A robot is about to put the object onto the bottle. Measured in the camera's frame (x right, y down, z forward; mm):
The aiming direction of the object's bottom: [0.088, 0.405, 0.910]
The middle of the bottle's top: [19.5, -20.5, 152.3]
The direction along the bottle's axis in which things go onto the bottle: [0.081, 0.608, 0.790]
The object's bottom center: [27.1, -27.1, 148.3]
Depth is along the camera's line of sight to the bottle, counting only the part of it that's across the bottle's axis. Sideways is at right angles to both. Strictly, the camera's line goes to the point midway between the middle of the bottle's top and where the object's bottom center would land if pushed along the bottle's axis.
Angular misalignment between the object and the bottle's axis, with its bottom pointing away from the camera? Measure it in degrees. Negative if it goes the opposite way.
13.5
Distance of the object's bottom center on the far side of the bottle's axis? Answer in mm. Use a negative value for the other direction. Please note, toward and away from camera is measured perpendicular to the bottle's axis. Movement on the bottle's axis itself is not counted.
3.9
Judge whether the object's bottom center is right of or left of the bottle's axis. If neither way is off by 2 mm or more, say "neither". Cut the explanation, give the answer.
right
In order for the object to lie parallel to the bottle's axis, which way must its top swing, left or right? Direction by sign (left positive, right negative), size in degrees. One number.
1.3
